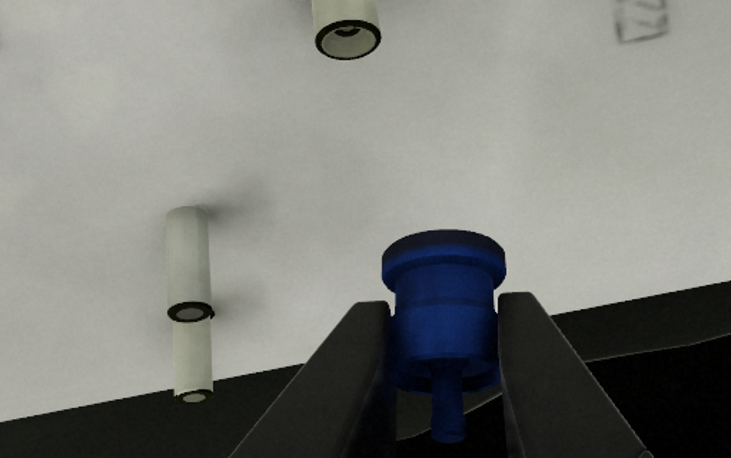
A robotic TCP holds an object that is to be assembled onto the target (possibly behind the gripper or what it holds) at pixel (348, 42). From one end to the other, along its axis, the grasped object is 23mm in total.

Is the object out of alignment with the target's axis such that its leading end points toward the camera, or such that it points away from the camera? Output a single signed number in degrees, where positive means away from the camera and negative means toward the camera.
-1.2

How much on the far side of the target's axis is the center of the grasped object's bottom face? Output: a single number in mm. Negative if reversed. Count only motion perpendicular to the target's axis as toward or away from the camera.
4.2

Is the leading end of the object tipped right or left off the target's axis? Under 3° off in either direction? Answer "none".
Right

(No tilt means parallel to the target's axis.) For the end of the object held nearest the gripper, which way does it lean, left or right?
left
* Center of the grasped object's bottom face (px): [443, 253]
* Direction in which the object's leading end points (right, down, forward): [-0.02, -0.84, 0.54]
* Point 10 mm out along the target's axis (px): [356, 106]
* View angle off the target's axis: 53.8°
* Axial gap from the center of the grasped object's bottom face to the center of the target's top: 29.8 mm
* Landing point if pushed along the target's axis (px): [411, 52]
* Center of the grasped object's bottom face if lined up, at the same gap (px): [374, 247]
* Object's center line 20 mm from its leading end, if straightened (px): [468, 413]
